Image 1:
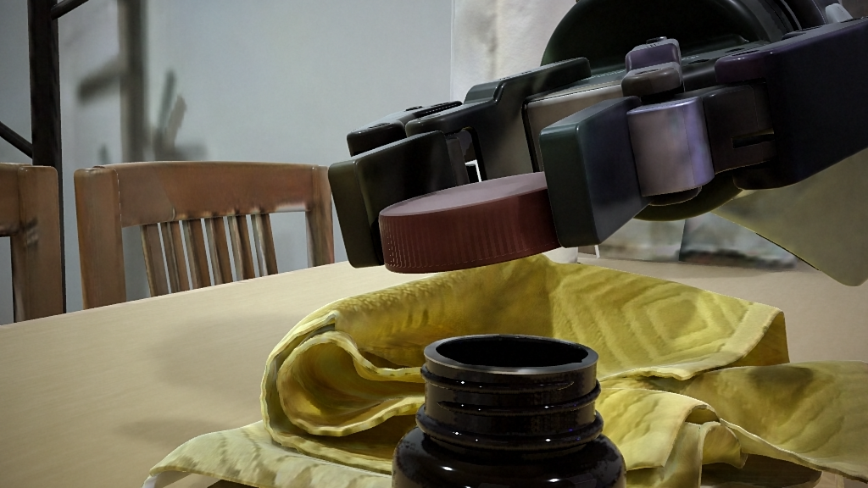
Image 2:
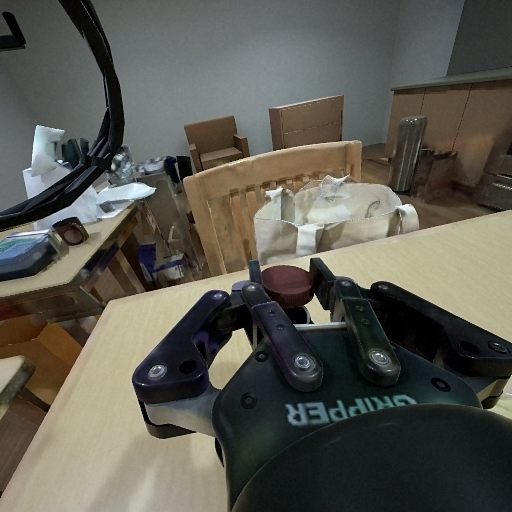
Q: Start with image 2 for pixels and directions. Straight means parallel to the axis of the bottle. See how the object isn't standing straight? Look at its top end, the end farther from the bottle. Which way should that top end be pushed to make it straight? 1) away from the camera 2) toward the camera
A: 2
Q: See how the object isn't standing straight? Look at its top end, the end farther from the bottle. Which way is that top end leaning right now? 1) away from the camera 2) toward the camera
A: 1
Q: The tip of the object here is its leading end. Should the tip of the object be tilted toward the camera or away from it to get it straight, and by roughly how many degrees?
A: Away from the camera, 9.6°
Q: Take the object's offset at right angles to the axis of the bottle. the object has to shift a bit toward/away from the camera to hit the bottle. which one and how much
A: toward, 6.3 mm
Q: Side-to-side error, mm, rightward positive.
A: 1.3 mm
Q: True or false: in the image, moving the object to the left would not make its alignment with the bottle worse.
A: True
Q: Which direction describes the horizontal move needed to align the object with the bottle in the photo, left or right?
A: Left
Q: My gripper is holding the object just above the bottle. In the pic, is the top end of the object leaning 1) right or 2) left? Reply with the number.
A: 1
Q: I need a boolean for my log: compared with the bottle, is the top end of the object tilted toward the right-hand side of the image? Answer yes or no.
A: yes
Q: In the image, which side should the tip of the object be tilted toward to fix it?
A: Right
